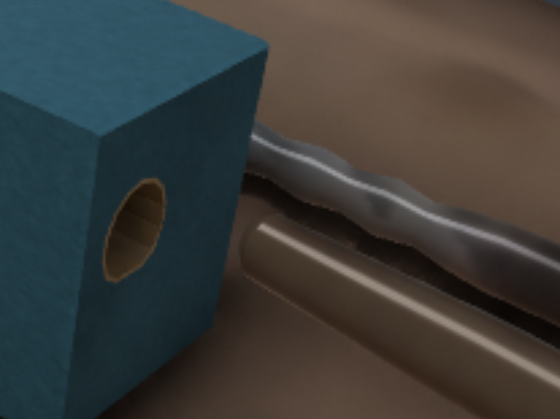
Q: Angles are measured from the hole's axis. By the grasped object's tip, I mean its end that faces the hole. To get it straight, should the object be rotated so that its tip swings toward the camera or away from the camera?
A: Away from the camera

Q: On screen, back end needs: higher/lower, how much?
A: Higher, 4°

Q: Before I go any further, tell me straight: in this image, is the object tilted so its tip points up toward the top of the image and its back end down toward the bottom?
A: Yes

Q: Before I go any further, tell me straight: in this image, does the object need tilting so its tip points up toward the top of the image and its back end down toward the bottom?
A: No

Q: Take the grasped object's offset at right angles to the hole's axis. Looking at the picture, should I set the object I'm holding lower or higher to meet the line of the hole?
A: lower
